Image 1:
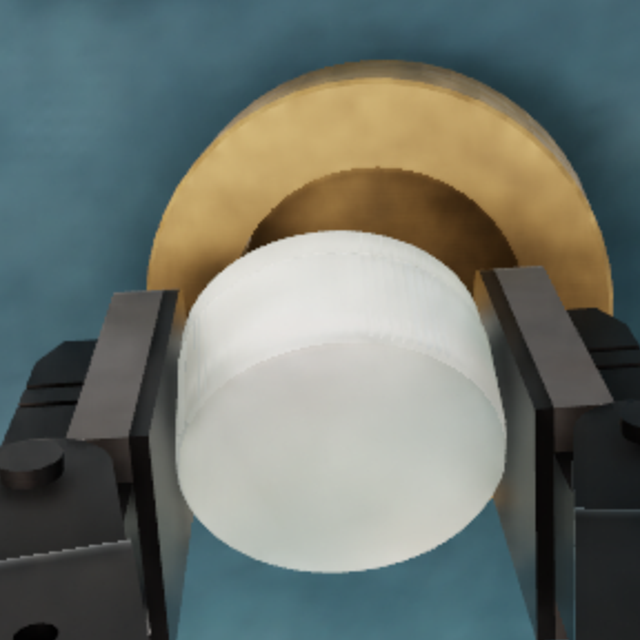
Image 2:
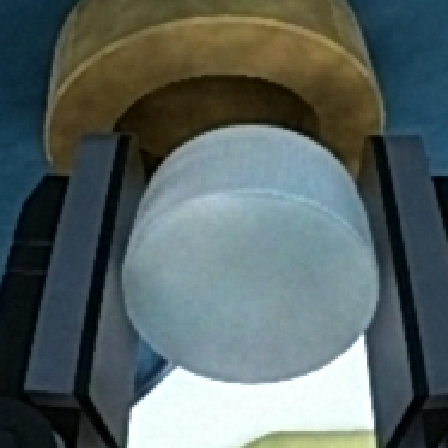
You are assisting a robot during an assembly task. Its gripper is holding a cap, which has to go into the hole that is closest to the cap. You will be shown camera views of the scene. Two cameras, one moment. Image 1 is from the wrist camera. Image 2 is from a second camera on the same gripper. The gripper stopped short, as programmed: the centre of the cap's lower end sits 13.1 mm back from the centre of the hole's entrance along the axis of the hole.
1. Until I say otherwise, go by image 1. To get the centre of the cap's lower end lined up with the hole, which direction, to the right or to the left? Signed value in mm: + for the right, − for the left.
3.9
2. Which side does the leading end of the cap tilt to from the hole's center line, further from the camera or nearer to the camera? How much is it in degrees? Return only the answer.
Nearer, 22°
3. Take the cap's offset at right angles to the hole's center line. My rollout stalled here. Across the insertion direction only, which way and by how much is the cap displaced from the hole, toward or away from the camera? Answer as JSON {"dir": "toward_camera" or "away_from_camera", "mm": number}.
{"dir": "away_from_camera", "mm": 0.8}
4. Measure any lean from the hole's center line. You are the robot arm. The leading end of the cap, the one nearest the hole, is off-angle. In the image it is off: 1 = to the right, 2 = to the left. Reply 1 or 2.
2
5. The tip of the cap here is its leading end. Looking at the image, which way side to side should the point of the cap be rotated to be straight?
Right
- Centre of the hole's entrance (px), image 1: (378, 311)
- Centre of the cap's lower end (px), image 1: (333, 349)
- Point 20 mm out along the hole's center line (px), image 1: (368, 371)
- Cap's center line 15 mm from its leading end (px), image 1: (342, 454)
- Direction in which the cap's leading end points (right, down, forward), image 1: [-0.09, -0.61, 0.79]
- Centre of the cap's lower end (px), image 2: (251, 223)
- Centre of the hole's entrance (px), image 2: (216, 151)
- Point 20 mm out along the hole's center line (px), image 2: (227, 269)
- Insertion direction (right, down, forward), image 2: [-0.12, -0.77, 0.63]
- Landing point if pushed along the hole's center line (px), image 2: (242, 149)
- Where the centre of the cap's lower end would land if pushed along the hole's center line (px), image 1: (341, 311)
